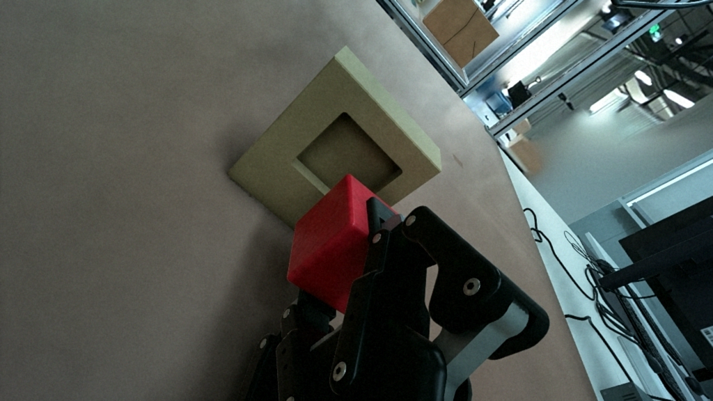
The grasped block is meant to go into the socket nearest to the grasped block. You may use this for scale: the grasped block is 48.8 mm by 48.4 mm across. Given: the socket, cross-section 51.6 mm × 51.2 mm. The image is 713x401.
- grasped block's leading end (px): [350, 220]
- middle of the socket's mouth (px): [345, 167]
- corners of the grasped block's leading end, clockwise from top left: [294, 222], [348, 171], [405, 218], [352, 262]
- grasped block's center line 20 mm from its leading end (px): [351, 240]
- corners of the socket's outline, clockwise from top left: [289, 163], [344, 110], [404, 172], [346, 215]
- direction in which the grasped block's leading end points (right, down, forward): [-0.05, -0.53, 0.85]
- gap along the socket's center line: 1.87 cm
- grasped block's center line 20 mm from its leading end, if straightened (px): [344, 240]
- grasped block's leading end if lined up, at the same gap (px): [339, 182]
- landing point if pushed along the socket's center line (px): [355, 204]

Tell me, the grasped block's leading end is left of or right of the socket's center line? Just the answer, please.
right

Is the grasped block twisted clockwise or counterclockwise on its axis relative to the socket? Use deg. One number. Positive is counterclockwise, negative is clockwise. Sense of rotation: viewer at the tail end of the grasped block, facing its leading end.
1

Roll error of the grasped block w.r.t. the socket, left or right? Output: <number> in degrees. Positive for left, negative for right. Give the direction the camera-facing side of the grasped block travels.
1

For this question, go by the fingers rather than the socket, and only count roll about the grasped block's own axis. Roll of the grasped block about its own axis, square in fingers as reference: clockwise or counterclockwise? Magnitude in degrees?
0°

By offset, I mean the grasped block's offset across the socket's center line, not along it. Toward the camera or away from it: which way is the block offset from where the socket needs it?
Away

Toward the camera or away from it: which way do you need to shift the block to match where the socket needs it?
Toward

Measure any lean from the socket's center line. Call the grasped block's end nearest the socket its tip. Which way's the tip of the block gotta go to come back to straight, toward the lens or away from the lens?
Toward

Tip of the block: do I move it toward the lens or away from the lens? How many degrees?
Toward the lens, 4°
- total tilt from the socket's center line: 12°
